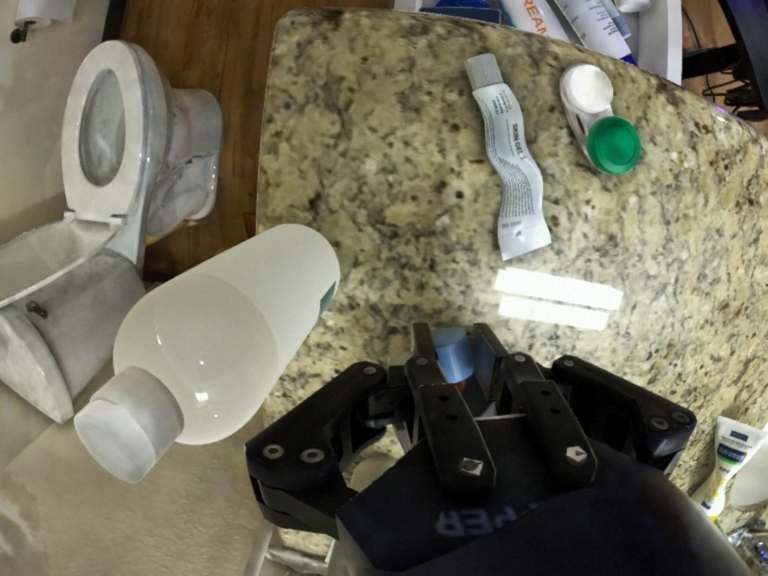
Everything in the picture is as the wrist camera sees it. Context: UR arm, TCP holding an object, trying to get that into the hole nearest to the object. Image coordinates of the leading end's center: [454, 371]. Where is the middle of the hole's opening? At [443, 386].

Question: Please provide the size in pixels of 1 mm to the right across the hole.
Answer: 2.0
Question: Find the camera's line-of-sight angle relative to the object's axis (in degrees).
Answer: 60
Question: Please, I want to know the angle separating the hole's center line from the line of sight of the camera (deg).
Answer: 55
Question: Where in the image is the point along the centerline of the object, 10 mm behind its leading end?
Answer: [449, 354]
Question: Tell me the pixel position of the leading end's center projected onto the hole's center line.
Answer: [439, 372]
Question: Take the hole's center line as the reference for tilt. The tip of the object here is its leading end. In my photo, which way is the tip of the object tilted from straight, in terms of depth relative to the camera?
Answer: Toward the camera
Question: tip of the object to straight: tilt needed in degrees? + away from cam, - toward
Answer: +3°
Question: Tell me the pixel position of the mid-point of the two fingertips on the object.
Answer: [449, 340]
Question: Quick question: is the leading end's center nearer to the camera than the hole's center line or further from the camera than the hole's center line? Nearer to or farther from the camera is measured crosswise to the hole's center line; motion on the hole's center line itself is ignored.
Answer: Nearer
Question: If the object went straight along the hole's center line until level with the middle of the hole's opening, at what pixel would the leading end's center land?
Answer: [457, 386]
